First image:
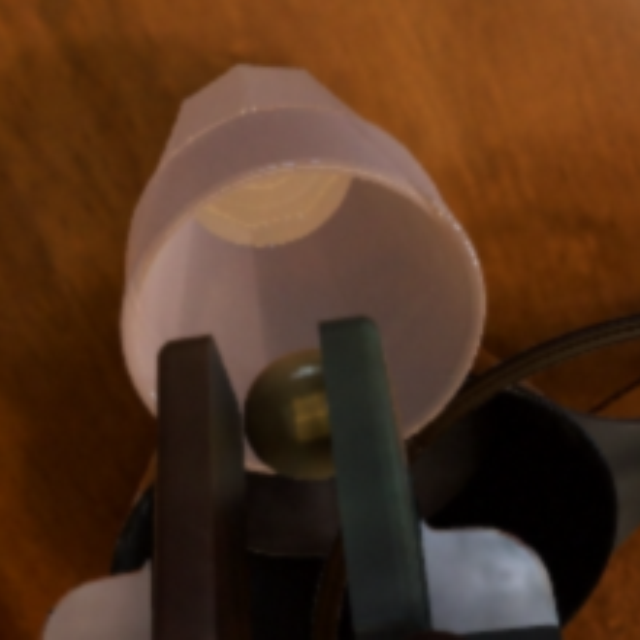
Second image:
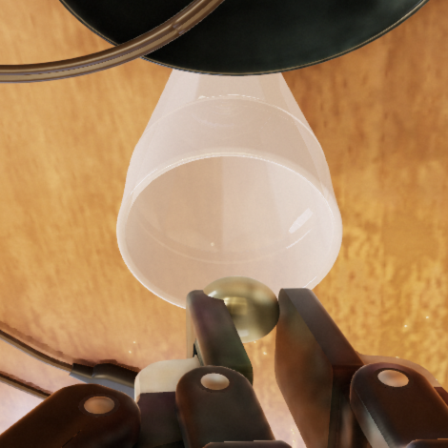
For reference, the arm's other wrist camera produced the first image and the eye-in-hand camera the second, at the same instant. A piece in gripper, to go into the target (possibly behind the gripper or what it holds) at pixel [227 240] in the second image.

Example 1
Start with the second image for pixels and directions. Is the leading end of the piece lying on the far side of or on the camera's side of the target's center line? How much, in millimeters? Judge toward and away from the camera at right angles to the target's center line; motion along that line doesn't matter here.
Far side, 0.6 mm
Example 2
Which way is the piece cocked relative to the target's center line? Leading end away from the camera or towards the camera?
Towards
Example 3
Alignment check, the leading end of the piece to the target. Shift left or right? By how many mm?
Left, 1.9 mm
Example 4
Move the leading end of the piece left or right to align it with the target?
Left
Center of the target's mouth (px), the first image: (305, 329)
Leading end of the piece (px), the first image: (307, 400)
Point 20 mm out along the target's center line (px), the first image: (327, 413)
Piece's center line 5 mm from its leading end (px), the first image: (313, 422)
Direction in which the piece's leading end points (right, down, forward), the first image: [-0.10, -0.38, 0.92]
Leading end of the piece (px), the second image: (237, 297)
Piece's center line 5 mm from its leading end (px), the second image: (237, 315)
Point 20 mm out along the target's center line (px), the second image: (228, 305)
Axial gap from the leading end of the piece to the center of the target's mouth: 17.0 mm
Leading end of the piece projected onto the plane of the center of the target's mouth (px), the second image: (236, 242)
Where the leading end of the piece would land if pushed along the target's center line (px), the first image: (291, 330)
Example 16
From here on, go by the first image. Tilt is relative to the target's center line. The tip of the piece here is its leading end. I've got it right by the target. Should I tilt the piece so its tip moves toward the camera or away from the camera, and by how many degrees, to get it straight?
Tip toward the camera, 4°
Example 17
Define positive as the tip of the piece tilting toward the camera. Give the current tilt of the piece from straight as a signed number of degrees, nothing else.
-4
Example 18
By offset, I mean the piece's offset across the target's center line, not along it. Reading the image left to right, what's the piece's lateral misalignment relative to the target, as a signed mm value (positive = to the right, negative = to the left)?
-2.0 mm
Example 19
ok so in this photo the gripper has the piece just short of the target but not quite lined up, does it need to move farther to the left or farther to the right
farther to the right
